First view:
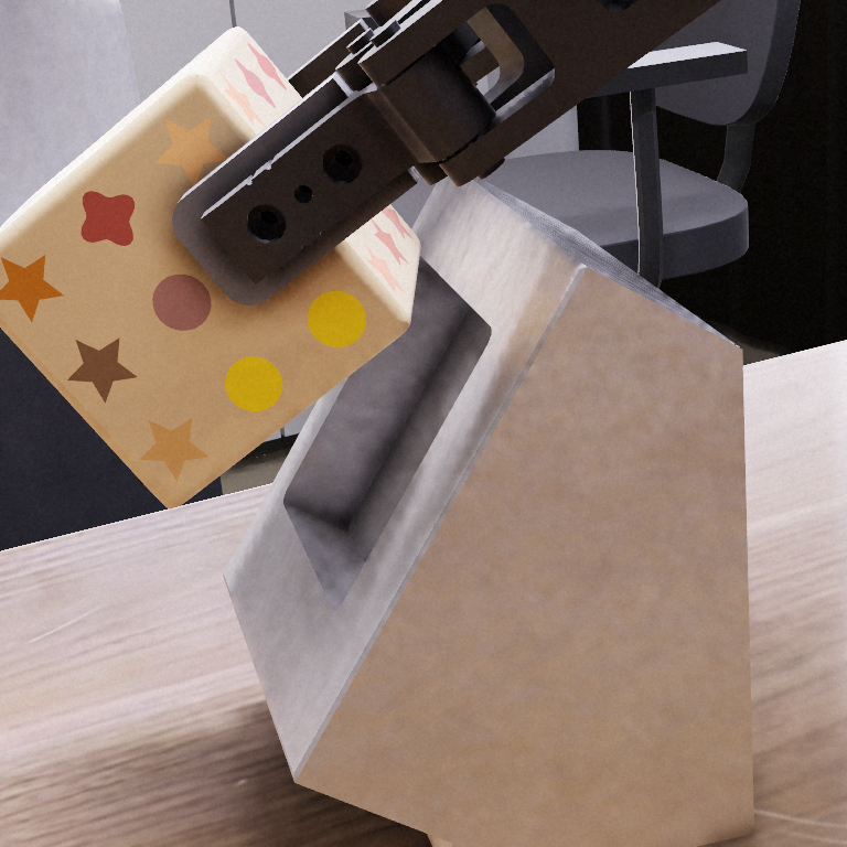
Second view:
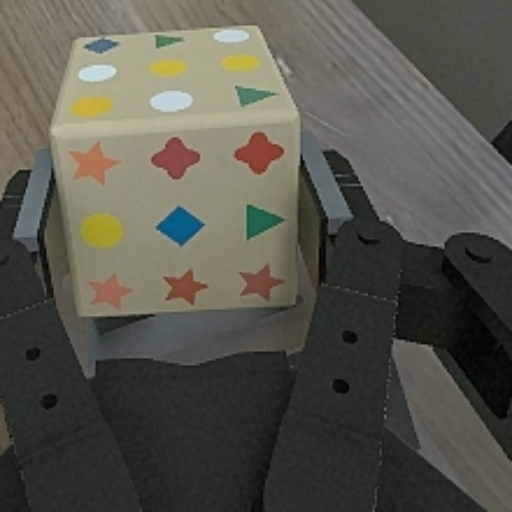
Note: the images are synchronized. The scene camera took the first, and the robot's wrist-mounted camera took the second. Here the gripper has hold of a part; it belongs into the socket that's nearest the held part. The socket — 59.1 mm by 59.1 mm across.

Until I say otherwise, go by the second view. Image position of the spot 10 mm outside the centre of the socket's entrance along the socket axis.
(170, 265)
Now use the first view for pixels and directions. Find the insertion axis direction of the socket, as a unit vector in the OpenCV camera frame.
[0.84, 0.40, 0.35]
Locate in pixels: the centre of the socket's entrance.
(378, 422)
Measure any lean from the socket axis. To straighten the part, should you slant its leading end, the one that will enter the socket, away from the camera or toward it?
away
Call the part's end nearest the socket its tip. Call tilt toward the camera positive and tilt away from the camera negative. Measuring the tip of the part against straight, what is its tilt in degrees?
+5°
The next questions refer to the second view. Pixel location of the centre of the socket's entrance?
(180, 296)
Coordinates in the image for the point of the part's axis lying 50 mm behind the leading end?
(170, 93)
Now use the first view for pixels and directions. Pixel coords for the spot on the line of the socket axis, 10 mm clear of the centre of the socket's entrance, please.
(333, 401)
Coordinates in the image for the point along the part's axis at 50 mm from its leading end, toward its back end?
(130, 172)
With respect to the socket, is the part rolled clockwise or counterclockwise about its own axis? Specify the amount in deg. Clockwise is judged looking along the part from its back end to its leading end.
clockwise, 11°
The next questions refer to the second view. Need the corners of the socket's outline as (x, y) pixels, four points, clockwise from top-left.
(84, 292), (245, 235), (306, 302), (90, 382)
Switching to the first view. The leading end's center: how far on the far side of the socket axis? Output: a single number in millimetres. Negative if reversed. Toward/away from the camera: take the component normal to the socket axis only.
+4.4
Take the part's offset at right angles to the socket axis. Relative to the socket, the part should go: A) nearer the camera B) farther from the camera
A
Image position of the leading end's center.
(305, 373)
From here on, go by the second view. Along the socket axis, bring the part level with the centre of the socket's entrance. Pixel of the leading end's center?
(196, 293)
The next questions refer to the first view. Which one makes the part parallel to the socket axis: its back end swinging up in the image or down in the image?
down
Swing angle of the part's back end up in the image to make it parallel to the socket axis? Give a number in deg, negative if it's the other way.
-23
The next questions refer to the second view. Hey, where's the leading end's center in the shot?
(180, 242)
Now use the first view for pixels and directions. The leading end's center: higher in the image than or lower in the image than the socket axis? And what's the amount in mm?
higher, 2.5 mm
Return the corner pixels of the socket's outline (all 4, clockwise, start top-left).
(416, 252), (495, 330), (335, 615), (281, 499)
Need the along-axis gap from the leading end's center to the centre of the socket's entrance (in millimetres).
16.1 mm
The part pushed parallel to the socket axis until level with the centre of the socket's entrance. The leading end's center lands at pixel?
(377, 408)
